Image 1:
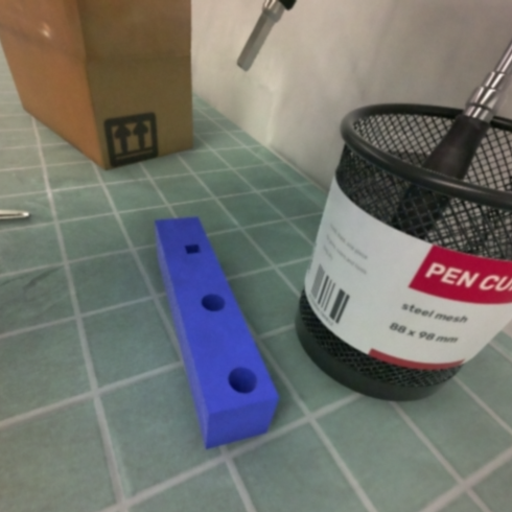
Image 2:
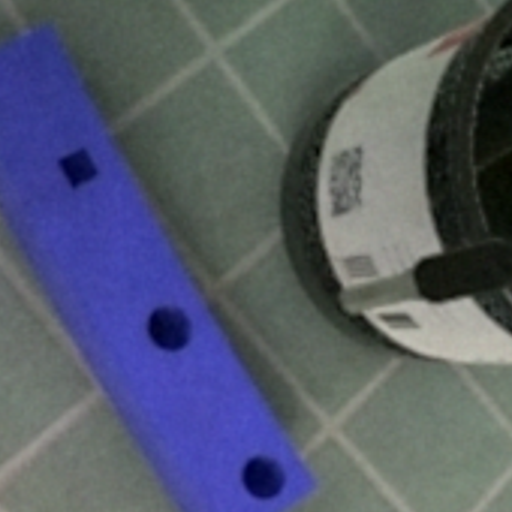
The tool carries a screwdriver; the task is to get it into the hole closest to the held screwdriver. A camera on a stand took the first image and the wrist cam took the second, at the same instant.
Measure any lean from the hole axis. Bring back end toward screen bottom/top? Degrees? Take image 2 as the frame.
Toward screen bottom, 8°

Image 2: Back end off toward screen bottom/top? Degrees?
Toward screen top, 8°

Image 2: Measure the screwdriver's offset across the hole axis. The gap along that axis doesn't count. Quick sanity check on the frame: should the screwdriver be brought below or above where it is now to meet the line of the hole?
Below

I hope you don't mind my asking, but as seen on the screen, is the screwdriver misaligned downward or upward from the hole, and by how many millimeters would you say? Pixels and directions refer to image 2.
Upward, 4.2 mm

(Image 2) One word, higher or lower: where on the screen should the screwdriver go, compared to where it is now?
lower

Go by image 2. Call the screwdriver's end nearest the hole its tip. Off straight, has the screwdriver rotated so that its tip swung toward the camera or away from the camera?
Toward the camera

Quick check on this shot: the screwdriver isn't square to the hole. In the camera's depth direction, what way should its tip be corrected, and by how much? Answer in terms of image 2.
Away from the camera, 27°

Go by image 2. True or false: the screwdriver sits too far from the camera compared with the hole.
True

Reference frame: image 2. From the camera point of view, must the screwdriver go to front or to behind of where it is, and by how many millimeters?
To front, 2.4 mm
